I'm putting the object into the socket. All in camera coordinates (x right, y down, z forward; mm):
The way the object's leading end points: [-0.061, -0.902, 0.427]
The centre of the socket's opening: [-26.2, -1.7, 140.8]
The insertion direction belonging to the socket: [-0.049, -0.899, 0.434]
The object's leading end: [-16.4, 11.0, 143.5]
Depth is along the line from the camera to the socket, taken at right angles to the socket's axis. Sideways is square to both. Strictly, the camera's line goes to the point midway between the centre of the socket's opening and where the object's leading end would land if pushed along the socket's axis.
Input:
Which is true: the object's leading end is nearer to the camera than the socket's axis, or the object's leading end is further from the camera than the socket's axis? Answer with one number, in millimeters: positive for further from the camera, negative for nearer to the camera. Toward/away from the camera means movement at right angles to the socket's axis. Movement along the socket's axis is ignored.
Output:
6.6
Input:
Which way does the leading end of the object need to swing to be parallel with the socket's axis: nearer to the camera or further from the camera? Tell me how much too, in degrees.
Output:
0°
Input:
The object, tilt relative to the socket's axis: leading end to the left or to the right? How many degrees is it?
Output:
left, 1°
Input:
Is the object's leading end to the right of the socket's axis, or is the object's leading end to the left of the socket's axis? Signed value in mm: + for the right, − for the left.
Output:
10.3
